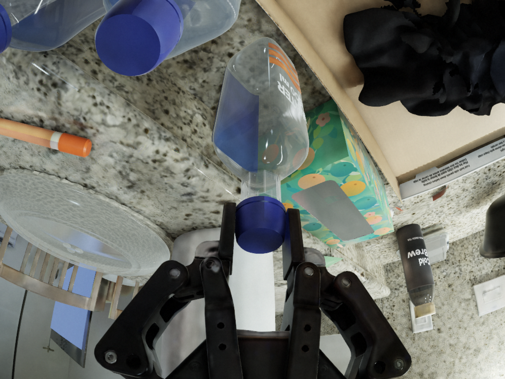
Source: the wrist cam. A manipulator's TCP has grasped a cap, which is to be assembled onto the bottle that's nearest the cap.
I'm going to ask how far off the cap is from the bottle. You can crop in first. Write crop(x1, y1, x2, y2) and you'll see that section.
crop(220, 190, 320, 290)
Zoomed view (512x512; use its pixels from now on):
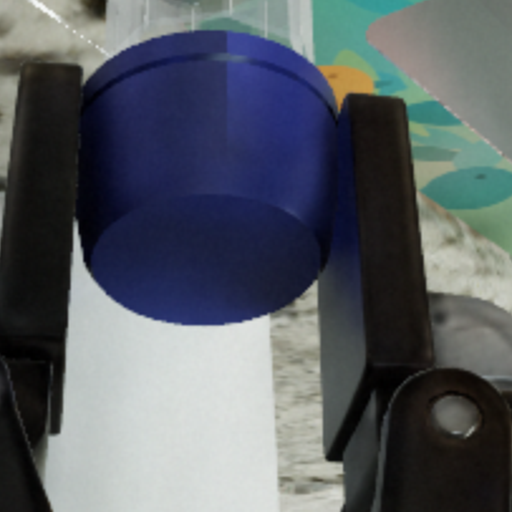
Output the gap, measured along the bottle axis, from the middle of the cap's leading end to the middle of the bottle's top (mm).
6.9 mm
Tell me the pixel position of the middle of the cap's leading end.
(205, 117)
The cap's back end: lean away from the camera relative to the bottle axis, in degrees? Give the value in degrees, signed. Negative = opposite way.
-12
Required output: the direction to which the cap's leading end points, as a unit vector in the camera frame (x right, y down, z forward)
[0.01, -0.68, 0.73]
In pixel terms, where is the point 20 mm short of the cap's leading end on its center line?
(207, 253)
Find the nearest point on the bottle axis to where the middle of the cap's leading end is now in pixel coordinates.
(209, 118)
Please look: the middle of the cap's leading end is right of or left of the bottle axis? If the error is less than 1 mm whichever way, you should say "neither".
neither
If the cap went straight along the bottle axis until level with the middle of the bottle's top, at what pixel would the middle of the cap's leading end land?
(205, 69)
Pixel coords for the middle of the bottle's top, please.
(209, 69)
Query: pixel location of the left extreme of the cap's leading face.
(72, 118)
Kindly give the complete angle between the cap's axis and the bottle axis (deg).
12°
